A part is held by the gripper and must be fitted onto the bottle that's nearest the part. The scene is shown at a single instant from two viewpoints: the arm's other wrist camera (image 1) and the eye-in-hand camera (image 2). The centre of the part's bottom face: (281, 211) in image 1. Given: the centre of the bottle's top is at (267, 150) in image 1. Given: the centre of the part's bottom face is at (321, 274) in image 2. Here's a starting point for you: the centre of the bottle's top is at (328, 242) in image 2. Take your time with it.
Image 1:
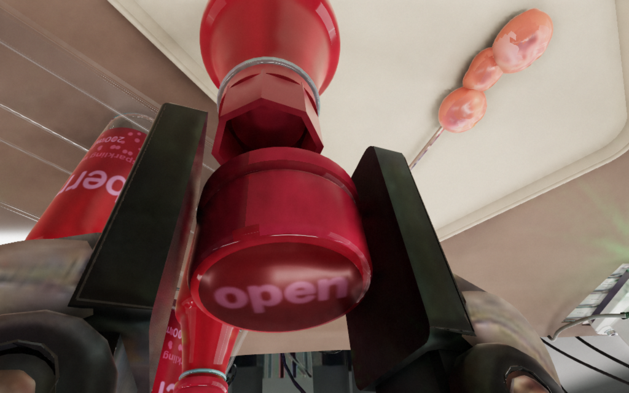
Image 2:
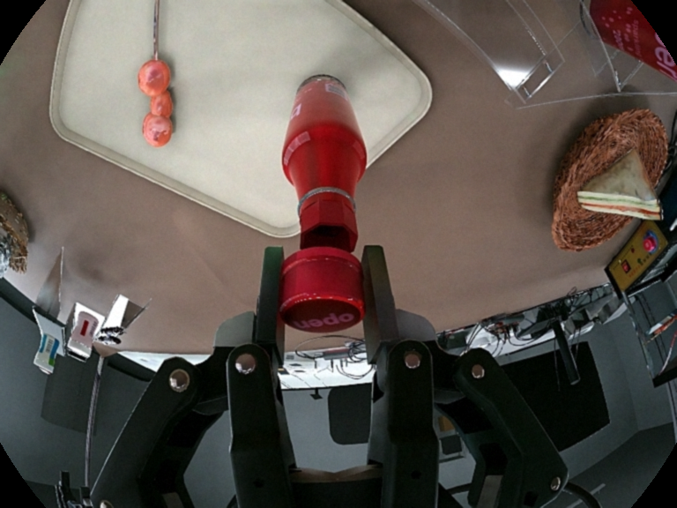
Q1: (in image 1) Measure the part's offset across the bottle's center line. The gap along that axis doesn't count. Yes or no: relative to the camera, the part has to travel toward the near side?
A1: Yes
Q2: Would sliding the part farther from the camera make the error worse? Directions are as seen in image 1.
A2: Yes
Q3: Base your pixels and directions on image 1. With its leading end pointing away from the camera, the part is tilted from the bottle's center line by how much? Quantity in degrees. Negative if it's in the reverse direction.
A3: -1
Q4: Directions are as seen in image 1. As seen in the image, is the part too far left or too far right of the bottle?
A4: Too far right
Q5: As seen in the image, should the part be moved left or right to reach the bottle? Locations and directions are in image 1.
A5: Left
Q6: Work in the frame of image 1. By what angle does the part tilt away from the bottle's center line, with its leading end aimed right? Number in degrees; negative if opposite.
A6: 0
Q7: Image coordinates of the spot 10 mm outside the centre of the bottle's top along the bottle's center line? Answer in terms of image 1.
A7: (267, 179)
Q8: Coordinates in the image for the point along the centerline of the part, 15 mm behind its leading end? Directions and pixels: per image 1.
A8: (282, 280)
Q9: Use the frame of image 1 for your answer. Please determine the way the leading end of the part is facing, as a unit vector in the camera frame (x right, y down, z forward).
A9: [-0.09, -0.68, 0.73]
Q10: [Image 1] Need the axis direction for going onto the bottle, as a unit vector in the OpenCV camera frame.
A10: [-0.08, -0.66, 0.74]
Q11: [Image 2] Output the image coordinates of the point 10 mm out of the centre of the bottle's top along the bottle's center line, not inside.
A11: (329, 263)
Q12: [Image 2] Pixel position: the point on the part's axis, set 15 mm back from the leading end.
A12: (322, 311)
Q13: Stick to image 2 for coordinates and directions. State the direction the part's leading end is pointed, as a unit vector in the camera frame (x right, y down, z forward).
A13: [-0.05, -0.77, 0.64]
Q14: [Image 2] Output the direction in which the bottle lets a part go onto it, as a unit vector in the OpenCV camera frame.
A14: [-0.06, -0.78, 0.62]
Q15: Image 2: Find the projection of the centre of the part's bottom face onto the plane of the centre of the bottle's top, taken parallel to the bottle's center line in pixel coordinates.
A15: (320, 239)
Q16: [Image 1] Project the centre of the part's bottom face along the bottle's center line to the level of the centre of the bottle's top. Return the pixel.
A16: (280, 160)
